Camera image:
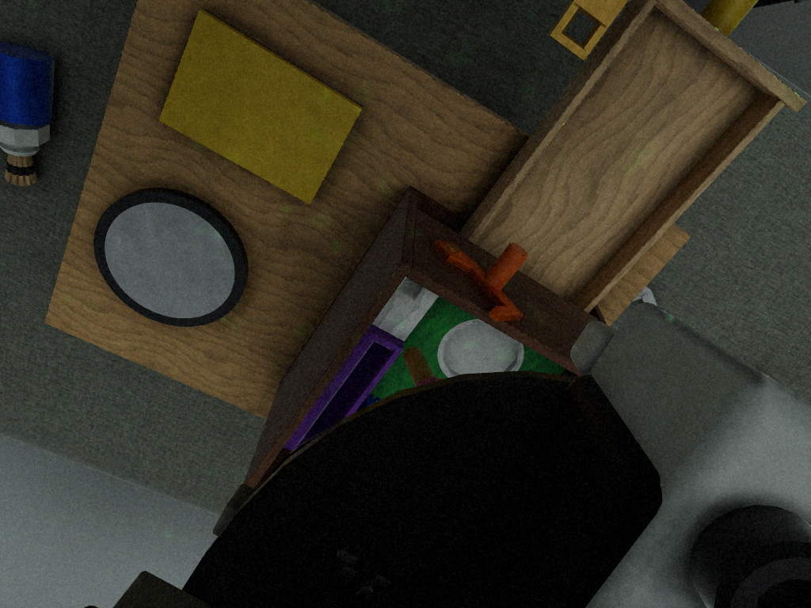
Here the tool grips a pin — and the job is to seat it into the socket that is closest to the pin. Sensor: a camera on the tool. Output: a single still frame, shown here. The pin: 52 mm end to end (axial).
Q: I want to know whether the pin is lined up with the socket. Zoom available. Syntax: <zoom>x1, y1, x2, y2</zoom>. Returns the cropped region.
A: <zoom>280, 240, 510, 470</zoom>
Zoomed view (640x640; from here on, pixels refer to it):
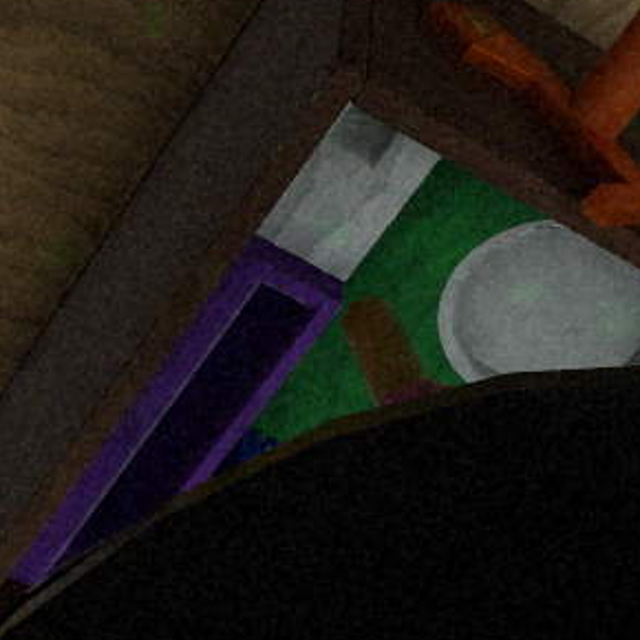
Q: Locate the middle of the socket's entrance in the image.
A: [362, 132]
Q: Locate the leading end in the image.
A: [363, 310]
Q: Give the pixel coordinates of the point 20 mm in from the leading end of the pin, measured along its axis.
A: [400, 388]
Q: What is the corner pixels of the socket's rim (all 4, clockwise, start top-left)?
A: [353, 97], [401, 125], [370, 166], [323, 139]
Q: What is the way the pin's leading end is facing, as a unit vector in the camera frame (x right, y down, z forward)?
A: [-0.19, -0.34, 0.92]
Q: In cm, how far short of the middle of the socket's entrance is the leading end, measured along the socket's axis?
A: 5.27 cm
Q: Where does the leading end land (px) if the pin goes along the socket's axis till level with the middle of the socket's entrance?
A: [376, 99]
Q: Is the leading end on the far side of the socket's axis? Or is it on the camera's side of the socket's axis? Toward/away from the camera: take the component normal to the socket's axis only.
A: camera's side
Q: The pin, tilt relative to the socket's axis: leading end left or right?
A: left
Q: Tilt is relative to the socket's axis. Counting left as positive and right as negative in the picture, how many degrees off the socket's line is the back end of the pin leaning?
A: -13°
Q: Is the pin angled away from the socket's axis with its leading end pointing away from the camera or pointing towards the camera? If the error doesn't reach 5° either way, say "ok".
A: away
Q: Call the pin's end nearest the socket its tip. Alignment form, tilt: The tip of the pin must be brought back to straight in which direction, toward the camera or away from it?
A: The tip must be brought back 11° toward the camera.
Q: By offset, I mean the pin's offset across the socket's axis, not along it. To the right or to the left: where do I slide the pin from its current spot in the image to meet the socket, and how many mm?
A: To the left, 1.7 mm
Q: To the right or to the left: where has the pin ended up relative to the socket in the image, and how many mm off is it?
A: To the right, 1.7 mm
